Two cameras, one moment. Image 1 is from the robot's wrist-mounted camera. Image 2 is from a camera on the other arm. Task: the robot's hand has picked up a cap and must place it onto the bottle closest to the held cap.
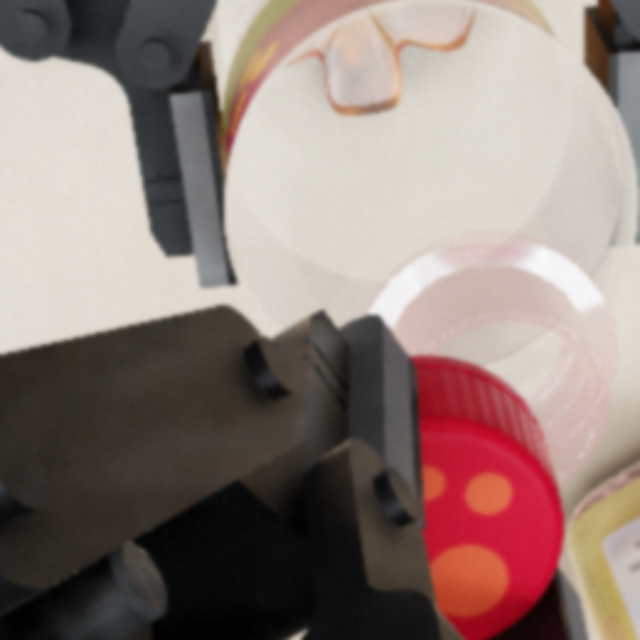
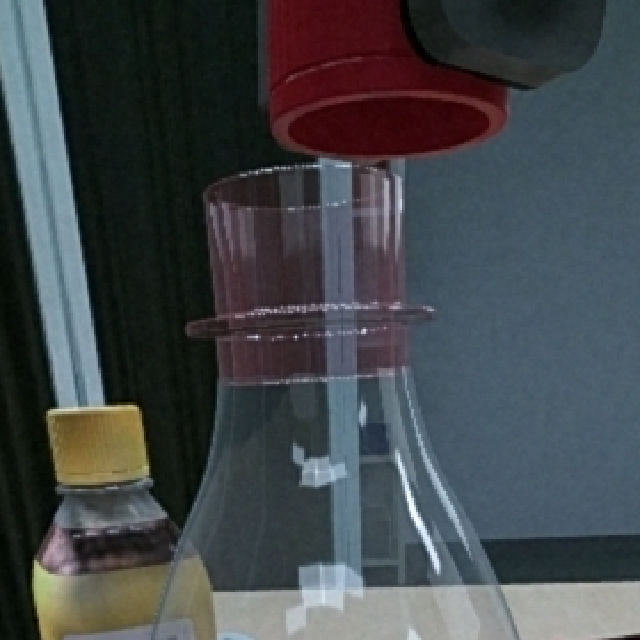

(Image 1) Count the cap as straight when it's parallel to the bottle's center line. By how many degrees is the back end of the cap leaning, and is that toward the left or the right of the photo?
2°, toward the left.
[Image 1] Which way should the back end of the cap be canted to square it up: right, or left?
It should be canted right.
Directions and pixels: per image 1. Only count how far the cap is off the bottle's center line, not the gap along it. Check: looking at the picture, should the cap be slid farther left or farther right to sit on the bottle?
Farther right
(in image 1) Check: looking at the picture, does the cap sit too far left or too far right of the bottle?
Too far left
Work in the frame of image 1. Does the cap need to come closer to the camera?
Yes.
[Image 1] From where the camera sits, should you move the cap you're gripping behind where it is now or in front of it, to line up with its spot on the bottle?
In front
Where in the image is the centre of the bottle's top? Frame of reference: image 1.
(505, 410)
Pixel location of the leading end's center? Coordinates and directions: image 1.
(420, 472)
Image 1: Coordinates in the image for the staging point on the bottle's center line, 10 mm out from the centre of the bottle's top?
(518, 449)
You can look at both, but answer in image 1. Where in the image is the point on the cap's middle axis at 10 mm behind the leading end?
(426, 515)
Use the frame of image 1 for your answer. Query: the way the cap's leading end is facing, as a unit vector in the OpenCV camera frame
[-0.08, -0.41, 0.91]
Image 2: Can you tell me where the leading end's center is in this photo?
(387, 130)
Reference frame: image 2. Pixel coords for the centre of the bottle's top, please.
(303, 187)
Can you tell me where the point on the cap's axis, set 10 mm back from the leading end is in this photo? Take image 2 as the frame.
(389, 26)
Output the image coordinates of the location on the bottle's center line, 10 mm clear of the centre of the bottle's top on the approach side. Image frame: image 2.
(298, 86)
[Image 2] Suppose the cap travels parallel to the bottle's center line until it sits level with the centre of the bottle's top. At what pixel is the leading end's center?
(388, 189)
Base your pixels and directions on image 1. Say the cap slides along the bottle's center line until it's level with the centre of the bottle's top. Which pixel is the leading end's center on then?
(415, 448)
